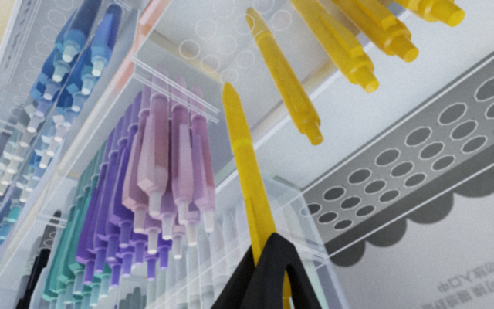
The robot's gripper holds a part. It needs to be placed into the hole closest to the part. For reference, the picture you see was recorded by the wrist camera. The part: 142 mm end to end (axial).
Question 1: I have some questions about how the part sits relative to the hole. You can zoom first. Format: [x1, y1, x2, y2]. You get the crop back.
[170, 40, 270, 140]
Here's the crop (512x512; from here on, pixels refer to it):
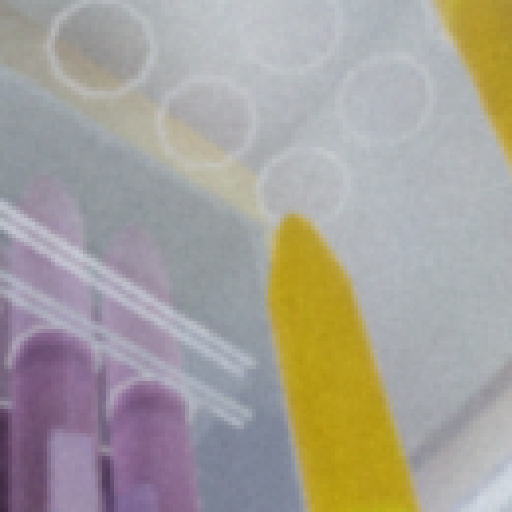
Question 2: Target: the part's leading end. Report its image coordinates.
(291, 219)
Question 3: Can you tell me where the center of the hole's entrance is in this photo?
(302, 189)
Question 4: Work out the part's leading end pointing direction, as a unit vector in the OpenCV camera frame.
[-0.21, -0.82, 0.54]
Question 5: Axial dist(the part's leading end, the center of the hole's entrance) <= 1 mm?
No
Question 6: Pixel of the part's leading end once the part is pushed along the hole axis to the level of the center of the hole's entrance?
(282, 176)
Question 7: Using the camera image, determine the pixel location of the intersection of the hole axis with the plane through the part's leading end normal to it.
(312, 232)
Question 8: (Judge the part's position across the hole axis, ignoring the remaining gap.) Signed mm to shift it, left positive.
-2.2 mm
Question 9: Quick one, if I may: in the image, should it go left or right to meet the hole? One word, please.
right
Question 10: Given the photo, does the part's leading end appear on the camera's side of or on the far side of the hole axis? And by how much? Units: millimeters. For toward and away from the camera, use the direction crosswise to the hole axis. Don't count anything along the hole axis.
2.6 mm to the camera's side
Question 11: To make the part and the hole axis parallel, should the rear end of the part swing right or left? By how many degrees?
1° left
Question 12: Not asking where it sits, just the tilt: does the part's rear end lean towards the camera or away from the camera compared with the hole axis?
Away
